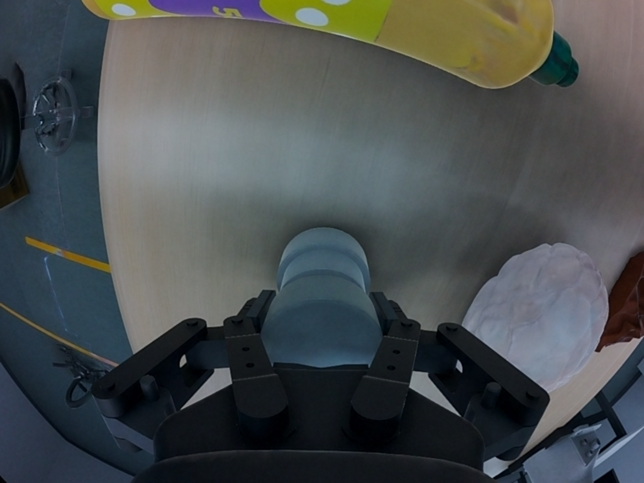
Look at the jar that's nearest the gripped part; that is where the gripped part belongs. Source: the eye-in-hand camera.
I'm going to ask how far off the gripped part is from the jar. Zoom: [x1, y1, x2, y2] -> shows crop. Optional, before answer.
[220, 190, 410, 380]
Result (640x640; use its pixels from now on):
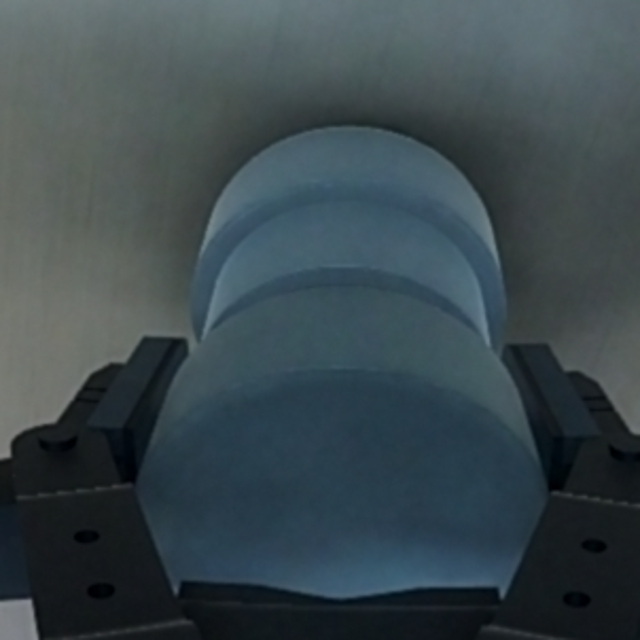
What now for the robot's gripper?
Tilt the gripped part's back end 9.9° further from the camera, pivoting on its leading end. Shift the gripped part 6 mm nearer to the camera. Then slide it straight on.
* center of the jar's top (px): (344, 392)
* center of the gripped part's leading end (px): (343, 454)
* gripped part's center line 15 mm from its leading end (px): (341, 516)
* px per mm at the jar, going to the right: 6.9
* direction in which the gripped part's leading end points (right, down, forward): [0.01, -0.29, 0.96]
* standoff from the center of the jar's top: 7 mm
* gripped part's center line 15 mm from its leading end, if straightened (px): (339, 530)
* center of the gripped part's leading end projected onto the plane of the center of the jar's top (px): (344, 423)
